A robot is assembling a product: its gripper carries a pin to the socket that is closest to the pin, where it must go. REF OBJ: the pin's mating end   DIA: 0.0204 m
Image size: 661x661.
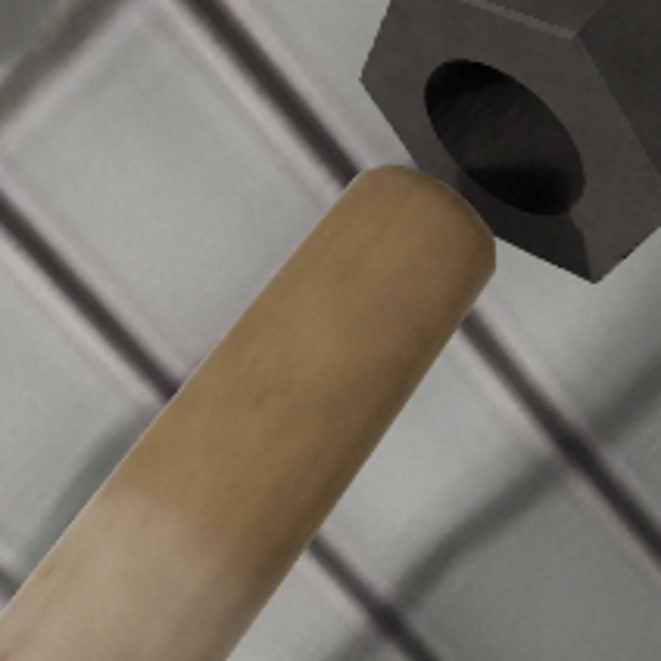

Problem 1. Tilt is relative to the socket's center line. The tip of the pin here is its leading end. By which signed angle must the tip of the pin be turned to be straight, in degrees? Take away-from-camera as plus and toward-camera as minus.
+8°
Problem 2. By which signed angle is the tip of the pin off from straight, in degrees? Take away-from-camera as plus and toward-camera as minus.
-8°
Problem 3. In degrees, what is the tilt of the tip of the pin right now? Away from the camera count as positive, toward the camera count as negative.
-8°
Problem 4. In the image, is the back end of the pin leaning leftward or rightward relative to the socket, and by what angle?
Rightward, 6°
